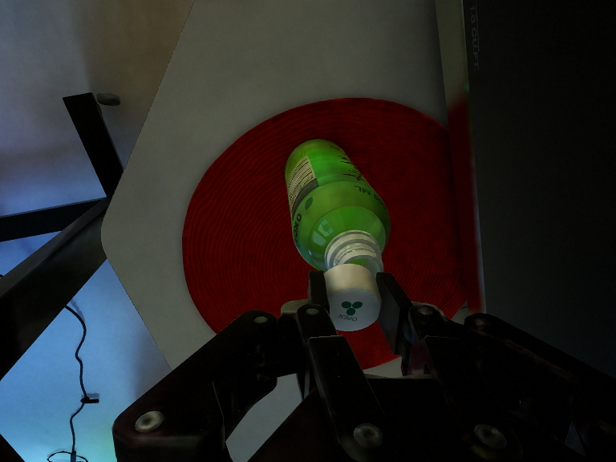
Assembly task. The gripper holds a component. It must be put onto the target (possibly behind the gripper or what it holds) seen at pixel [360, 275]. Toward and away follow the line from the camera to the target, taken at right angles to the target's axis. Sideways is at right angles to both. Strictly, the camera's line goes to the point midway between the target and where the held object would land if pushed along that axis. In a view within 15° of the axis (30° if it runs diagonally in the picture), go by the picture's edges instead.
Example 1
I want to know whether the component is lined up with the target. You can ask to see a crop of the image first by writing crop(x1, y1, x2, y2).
crop(260, 240, 390, 370)
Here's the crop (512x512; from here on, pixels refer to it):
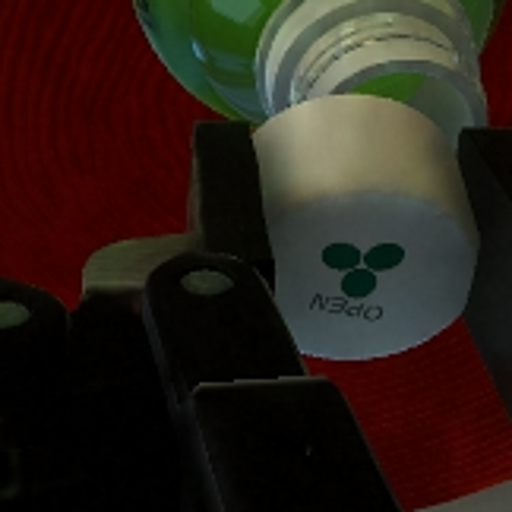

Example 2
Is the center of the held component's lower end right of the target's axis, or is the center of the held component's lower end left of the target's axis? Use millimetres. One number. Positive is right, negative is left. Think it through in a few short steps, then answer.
Leading end at [342, 181], target at [397, 140]
Gap along the axis ≈ 5.5 mm
Pushed straight on, it lands at [334, 157]
Its miss has a component of 65.5 px left
Scale that way ≈ 7.53 px/mm
Offset = 65.5 / 7.53 = 8.7 mm
Answer: -8.7

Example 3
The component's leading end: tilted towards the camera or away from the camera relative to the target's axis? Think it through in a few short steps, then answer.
If it were straight, the component would be seen about 37° from end-on
It's seen about 42° from end-on
Its tail end leans 42 - 37 = 5° away from the camera, so its leading end points towards the camera
Answer: Towards

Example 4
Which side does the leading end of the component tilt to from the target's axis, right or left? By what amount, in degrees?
6° right
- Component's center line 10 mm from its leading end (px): [352, 235]
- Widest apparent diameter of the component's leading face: 231 px
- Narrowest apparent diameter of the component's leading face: 174 px
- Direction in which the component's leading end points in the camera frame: [-0.03, -0.53, 0.85]
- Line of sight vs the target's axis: 36°
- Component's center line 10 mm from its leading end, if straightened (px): [357, 228]
